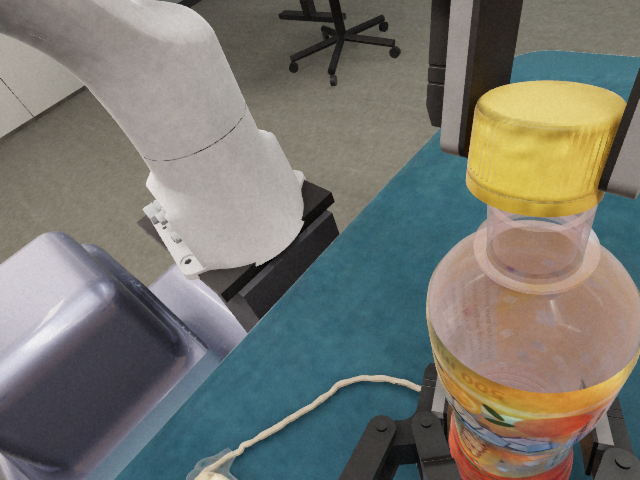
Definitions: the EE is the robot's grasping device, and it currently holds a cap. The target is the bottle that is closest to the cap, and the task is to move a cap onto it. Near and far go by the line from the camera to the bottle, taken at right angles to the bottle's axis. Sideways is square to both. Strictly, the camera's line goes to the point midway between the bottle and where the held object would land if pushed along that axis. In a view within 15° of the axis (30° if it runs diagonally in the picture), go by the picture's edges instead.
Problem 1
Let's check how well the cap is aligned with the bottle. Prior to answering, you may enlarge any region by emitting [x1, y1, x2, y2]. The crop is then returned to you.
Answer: [380, 50, 640, 310]
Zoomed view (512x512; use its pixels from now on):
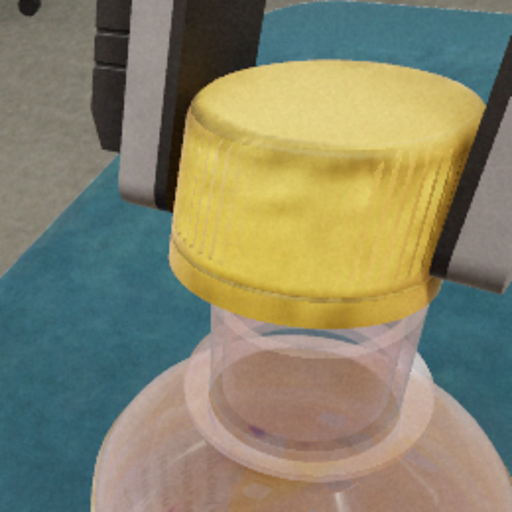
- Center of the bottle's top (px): [315, 286]
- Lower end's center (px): [298, 260]
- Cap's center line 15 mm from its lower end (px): [323, 144]
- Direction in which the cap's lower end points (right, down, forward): [0.11, 0.80, 0.59]
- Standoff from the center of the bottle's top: 6.0 mm
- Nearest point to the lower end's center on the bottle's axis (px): [321, 251]
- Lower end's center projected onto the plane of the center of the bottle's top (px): [293, 295]

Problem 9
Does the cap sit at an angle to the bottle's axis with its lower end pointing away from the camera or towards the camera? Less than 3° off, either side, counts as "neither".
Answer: Towards

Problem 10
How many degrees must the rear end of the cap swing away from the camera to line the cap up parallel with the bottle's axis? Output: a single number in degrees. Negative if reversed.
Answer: -13

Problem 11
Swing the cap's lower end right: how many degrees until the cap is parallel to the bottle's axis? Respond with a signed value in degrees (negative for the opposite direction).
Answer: +4

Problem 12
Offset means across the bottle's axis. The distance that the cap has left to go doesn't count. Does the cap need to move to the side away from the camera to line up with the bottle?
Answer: Yes

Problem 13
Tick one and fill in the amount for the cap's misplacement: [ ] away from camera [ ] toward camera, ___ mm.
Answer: Toward camera, 1.9 mm
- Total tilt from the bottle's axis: 14°
